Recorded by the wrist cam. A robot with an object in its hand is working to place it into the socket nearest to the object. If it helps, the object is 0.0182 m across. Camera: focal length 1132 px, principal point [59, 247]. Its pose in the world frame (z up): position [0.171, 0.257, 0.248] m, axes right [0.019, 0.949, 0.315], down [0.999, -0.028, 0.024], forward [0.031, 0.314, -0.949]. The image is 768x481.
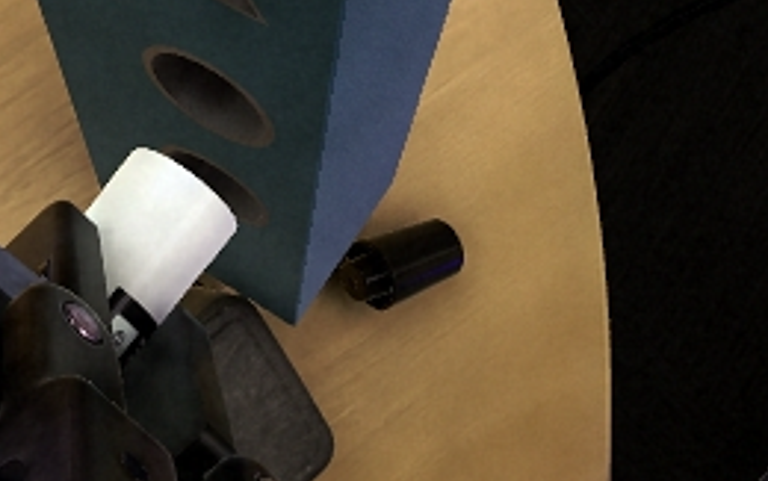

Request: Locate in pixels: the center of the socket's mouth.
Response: [207, 97]
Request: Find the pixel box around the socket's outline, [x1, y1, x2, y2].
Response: [151, 52, 264, 139]
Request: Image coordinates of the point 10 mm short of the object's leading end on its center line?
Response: [142, 243]
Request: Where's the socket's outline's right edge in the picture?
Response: [262, 136]
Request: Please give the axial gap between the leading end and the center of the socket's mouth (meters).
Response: 0.0143 m
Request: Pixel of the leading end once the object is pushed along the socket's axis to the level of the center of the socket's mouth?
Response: [242, 109]
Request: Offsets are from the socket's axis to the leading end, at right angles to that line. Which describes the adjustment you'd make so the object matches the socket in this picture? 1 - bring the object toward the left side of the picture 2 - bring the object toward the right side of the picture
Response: 1
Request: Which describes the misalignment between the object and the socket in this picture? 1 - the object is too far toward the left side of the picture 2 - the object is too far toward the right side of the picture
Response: 2
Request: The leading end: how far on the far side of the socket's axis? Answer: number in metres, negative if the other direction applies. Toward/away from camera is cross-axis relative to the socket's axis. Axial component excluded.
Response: -0.0042
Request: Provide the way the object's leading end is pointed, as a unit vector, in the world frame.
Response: [-0.75, 0.65, 0.05]
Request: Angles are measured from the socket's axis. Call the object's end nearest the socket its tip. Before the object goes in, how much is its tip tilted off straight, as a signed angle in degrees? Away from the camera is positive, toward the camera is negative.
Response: -2°
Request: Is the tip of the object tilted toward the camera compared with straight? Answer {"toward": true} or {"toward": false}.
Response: {"toward": true}
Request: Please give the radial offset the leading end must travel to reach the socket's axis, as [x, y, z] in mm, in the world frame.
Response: [-2.2, -2.8, -5.6]
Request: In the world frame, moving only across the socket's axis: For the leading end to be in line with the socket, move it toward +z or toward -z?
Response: -z
